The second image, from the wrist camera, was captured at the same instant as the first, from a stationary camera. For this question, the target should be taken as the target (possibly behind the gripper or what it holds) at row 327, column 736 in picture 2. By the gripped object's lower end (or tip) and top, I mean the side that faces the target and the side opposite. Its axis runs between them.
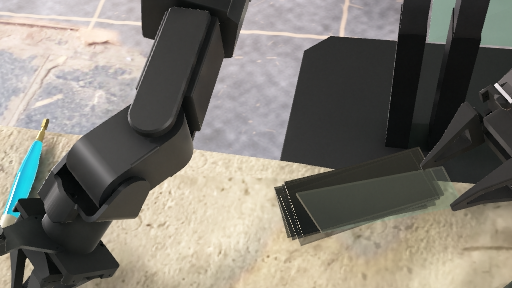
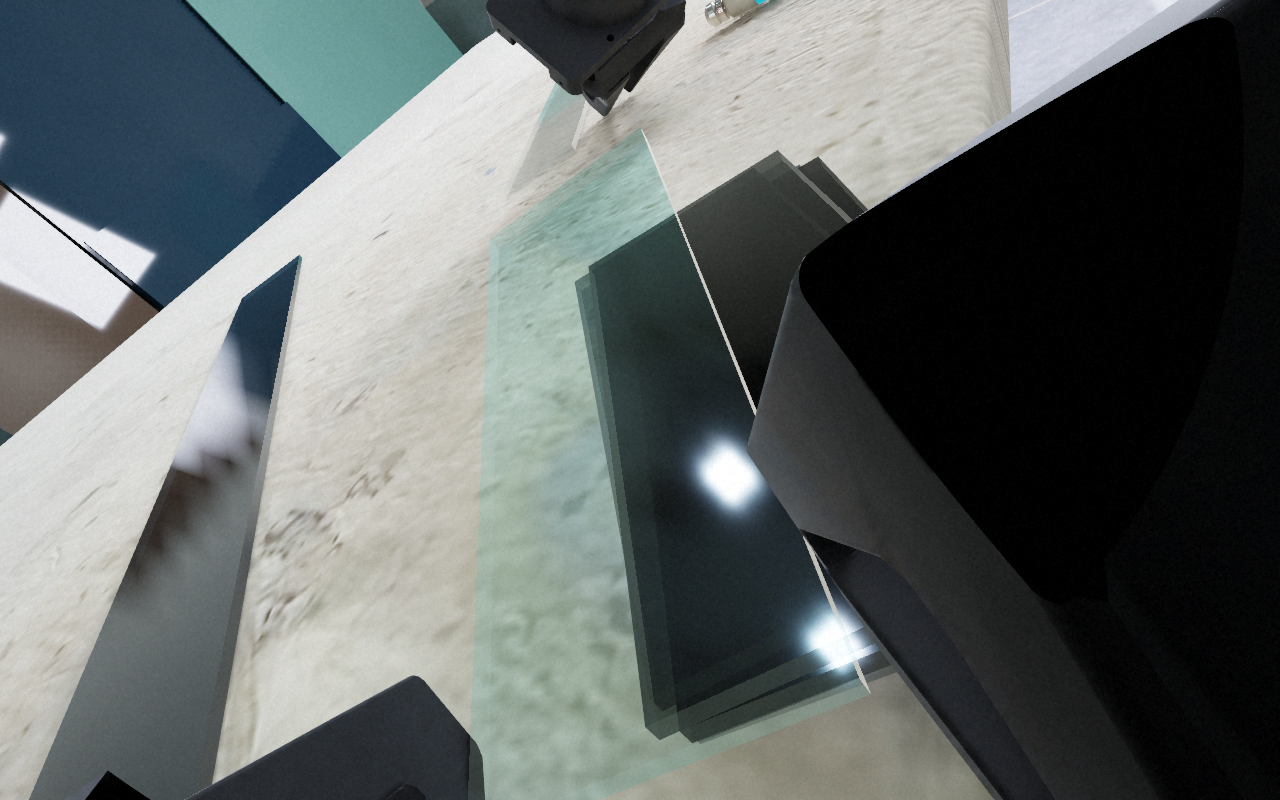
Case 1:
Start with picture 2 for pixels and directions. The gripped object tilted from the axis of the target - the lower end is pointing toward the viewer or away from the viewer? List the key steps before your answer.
If it were straight, the gripped object would be seen about 65° from end-on
It's seen about 57° from end-on
Its top leans 65 - 57 = 8° toward the viewer, so its lower end points away from the viewer
Final answer: away
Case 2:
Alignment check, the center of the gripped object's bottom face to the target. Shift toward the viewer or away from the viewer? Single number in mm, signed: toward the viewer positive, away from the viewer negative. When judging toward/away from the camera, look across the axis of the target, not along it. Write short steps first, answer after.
Picture 2: lower end at (598, 354), target at (736, 327)
Picture 1: lower end at (378, 200), target at (363, 189)
Let g be the gap along the axis, d the offset away from picture 2's camera, and s the offset to the right in picture 2
s ≈ -25.8 mm
In picture 2 it looks 9.3 mm out along the axis: 0.87 g + 0.49 d + 0.05 s = 9.3
In picture 1 it looks 16.2 mm across the axis (right is positive): -0.84 d - 0.54 s = 16.2
Solving: g = 13.7 mm, d = -2.7 mm
Final answer: -2.7
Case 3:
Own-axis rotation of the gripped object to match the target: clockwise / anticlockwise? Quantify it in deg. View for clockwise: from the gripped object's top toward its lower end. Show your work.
Across its lower end, its midline runs from (495, 410) to (709, 294)
Matched to the target, that would run from (495, 412) to (708, 291)
So it's rolled about 2° clockwise
Final answer: anticlockwise, 2 degrees
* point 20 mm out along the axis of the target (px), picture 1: (364, 178)
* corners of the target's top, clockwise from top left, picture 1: (284, 184), (418, 146), (445, 193), (303, 235)
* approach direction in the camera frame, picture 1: [0.10, 0.59, 0.80]
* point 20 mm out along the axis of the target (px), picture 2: (690, 248)
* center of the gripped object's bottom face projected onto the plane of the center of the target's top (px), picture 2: (634, 402)
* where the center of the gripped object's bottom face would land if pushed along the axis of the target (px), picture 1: (377, 207)
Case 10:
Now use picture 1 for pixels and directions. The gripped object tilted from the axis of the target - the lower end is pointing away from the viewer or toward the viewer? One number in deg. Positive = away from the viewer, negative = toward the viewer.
-4
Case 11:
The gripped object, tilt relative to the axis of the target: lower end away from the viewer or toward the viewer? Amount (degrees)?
toward, 4 degrees
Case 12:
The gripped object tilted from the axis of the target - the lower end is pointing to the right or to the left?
left
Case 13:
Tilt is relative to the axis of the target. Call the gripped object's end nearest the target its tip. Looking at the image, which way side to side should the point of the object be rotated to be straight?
Right
